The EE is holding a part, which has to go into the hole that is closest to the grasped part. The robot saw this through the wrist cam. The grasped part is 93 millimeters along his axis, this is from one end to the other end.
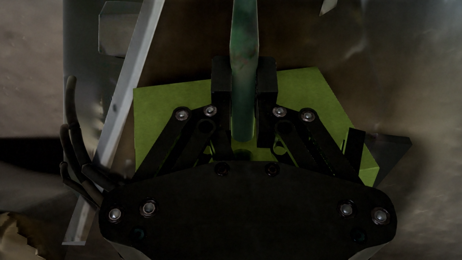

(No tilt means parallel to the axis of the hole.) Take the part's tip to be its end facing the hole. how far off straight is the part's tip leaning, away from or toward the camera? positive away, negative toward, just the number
-5°
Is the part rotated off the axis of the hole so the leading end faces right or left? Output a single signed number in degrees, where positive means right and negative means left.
0
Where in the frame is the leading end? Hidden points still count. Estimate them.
(242, 136)
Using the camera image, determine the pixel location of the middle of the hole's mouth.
(241, 157)
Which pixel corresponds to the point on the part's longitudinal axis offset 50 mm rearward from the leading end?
(244, 33)
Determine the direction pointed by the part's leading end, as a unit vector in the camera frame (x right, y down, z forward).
[0.00, 0.78, 0.62]
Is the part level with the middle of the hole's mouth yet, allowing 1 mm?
no
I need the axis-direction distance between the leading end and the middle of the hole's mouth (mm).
13.1 mm
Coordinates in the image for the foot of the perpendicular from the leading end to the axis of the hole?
(242, 137)
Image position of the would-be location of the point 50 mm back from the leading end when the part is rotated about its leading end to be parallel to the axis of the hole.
(244, 39)
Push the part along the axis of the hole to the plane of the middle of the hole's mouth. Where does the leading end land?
(241, 156)
